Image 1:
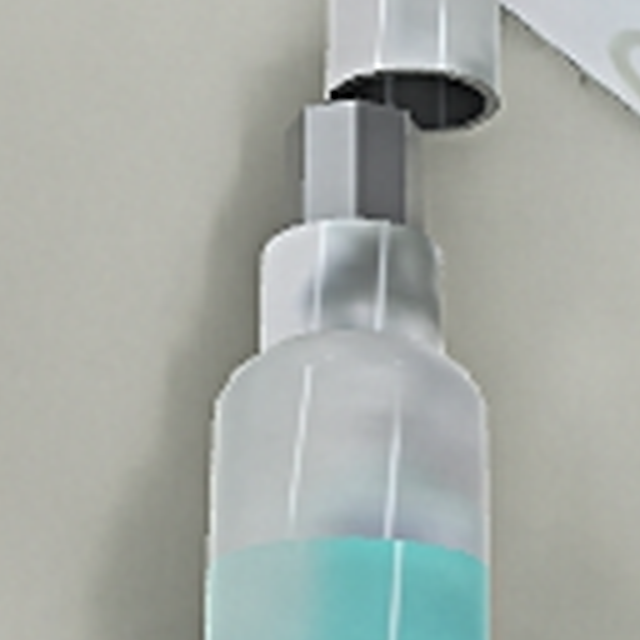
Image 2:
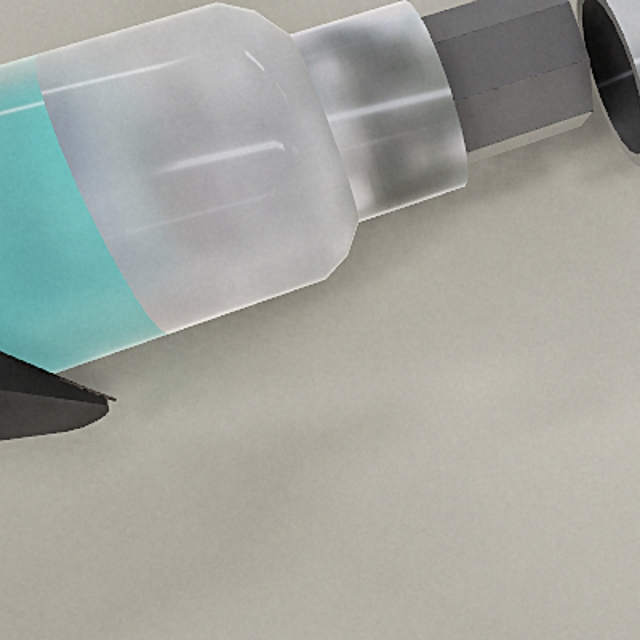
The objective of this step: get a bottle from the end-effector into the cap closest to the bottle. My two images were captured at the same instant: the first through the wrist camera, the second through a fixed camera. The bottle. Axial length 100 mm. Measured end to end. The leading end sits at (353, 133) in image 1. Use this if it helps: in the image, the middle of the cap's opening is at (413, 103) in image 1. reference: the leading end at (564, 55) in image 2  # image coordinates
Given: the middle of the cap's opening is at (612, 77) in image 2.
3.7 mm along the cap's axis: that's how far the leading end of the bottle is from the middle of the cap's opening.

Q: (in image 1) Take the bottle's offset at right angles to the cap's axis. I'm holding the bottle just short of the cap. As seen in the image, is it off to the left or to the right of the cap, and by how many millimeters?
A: To the left, 8.7 mm

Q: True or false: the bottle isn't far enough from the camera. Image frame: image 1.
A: False

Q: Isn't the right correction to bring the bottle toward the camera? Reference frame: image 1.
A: Yes

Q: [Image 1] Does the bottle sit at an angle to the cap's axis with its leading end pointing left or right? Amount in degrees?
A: 1° left

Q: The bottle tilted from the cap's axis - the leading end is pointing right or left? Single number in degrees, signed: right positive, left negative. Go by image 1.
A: -1

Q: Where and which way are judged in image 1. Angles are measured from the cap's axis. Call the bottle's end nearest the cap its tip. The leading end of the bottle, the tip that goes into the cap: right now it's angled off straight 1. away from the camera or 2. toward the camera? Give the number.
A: 1

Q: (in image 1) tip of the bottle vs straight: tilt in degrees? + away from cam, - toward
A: +7°
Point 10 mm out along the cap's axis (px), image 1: (413, 168)
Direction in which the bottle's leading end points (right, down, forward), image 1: [0.04, -0.91, 0.41]
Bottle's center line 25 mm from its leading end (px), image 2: (398, 108)
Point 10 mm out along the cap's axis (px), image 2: (545, 104)
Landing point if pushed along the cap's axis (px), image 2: (588, 45)
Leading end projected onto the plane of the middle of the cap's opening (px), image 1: (353, 110)

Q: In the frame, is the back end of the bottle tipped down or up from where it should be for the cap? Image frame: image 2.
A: up

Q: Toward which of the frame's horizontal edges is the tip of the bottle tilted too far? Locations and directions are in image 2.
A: Toward the bottom edge

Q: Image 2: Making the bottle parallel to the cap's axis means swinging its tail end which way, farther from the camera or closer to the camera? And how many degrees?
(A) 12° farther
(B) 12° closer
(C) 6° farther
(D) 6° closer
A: C

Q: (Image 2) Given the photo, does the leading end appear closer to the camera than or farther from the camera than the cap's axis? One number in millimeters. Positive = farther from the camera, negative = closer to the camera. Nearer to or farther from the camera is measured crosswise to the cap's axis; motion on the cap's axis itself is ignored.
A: 7.5

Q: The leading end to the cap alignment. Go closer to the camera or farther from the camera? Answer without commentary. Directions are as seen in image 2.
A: Closer
